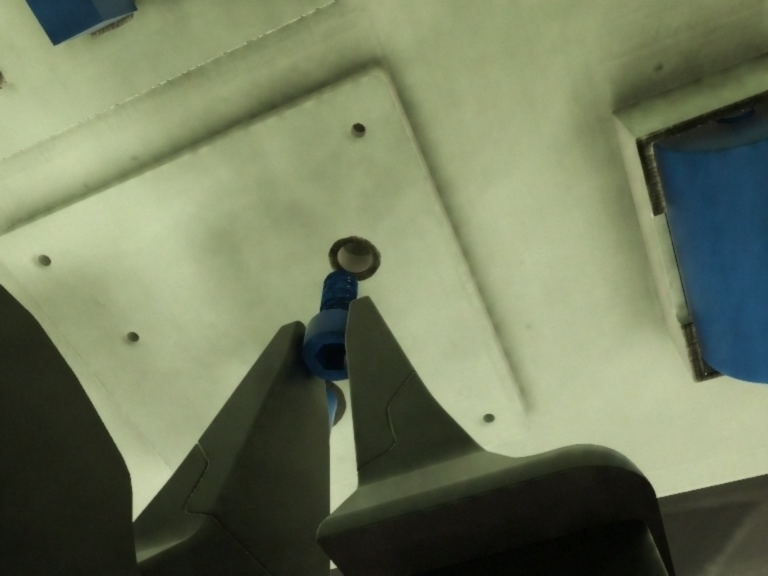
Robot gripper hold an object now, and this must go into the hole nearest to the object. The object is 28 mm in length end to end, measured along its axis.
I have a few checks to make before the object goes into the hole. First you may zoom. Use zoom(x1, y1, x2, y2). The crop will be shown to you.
zoom(290, 210, 450, 370)
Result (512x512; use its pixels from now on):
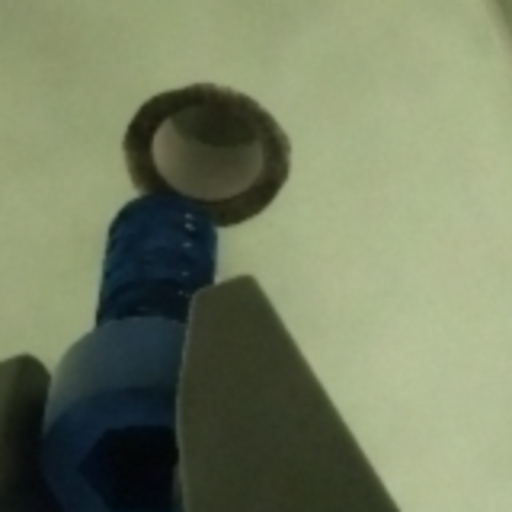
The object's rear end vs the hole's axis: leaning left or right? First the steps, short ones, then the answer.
Leading end at (163,236)
20 mm back along its center line: (147,396)
If it were straight, that would be at (122,394)
The difference has a component of 24.1 px right
At about 15.72 px/mm, that's 24.1 / 15.72 = 1.5 mm
Its rear end leans asin(1.5 / 20) = 4° that way, so its leading end points left
=> right
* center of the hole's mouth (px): (207,156)
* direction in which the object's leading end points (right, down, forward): [-0.01, -0.51, 0.86]
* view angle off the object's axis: 31°
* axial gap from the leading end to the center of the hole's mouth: 13.0 mm
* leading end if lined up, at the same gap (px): (187,240)
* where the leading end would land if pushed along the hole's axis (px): (184,152)
